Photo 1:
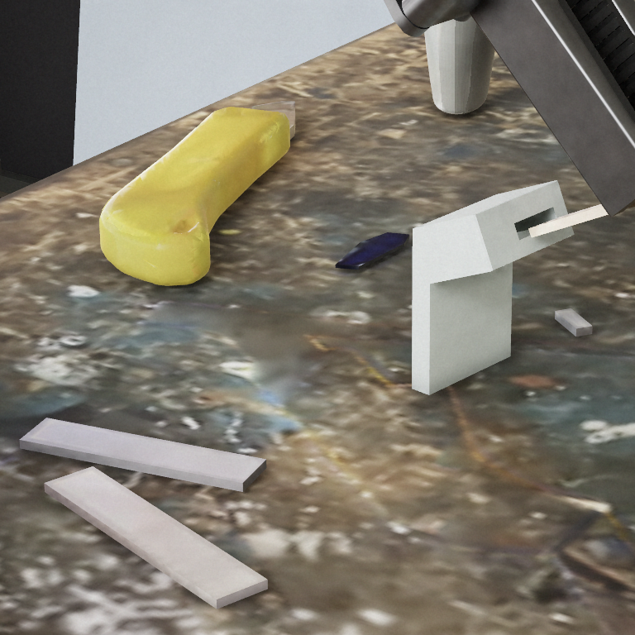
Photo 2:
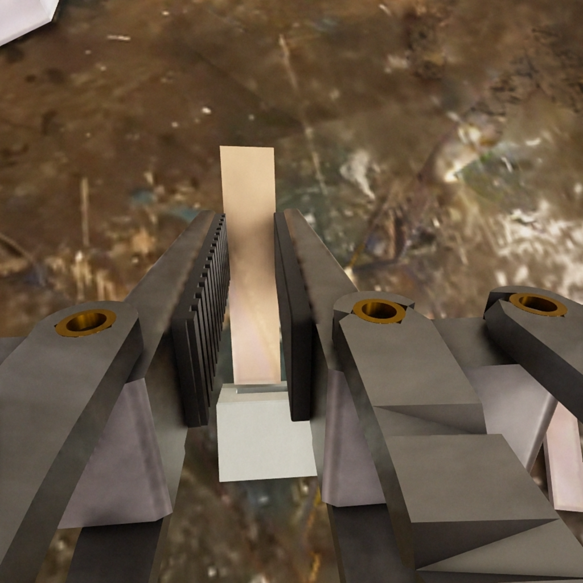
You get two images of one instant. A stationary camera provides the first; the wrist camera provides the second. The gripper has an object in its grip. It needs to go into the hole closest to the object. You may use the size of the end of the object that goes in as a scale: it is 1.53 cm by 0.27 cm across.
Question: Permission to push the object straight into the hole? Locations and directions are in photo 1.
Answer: No. Swing the object's tail end 4° toward the bottom of the picture, pivoting on its leading end. Shift the object 2 mm toward the top of the picture and 2 mm nearer to the camera. Then push it straight in.
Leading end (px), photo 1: x=546, y=226
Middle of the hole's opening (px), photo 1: x=536, y=223
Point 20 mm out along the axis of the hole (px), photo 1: x=588, y=211
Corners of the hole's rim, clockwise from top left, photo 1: x=514, y=223, x=553, y=206, x=558, y=223, x=519, y=240
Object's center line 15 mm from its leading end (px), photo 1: x=585, y=215
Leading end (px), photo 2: x=257, y=382
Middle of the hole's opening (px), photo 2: x=263, y=389
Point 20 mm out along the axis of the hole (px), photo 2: x=262, y=329
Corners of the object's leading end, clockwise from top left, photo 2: x=235, y=382, x=280, y=380, x=280, y=383, x=234, y=385
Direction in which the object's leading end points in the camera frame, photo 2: [0.02, 0.98, 0.17]
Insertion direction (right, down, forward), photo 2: [0.02, 0.99, 0.11]
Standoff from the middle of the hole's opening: 2 mm
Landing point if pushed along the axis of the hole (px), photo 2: x=257, y=388
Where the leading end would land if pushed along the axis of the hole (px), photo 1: x=542, y=227
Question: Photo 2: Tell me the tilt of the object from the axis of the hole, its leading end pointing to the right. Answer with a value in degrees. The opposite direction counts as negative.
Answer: 1
